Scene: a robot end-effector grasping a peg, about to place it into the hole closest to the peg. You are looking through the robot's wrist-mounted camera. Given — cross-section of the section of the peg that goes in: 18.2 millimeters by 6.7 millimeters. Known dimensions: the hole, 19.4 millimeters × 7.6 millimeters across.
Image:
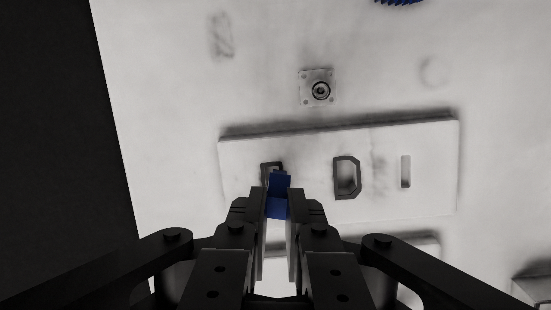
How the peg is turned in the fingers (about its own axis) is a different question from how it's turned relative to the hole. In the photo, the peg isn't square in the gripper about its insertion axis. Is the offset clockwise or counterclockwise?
Clockwise
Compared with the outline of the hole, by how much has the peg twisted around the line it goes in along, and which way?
Clockwise, 13°.
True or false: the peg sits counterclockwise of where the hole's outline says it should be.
False.
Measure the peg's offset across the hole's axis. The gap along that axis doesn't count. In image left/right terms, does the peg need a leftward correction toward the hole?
Yes
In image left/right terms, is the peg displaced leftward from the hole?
No
